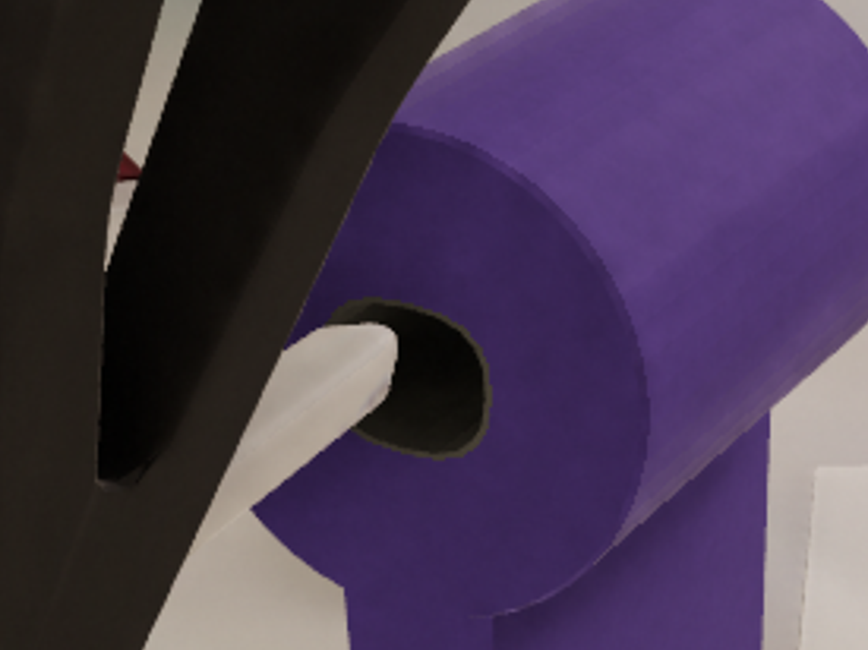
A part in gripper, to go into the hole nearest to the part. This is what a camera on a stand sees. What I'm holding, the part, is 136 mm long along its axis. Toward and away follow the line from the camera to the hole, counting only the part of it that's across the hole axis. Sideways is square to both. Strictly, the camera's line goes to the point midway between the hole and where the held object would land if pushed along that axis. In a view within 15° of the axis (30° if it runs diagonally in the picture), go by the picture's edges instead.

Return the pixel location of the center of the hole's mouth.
(405, 378)
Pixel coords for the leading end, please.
(379, 343)
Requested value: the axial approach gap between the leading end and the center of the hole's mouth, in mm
9.7
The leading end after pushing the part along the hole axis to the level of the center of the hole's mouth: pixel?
(456, 291)
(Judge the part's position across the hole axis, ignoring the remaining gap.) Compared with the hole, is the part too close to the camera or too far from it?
Too close
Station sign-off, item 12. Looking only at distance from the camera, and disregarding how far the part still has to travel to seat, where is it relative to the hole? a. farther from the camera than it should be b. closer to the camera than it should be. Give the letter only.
b
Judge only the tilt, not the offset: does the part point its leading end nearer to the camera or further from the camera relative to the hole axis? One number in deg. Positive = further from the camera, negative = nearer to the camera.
-1
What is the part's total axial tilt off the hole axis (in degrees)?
2
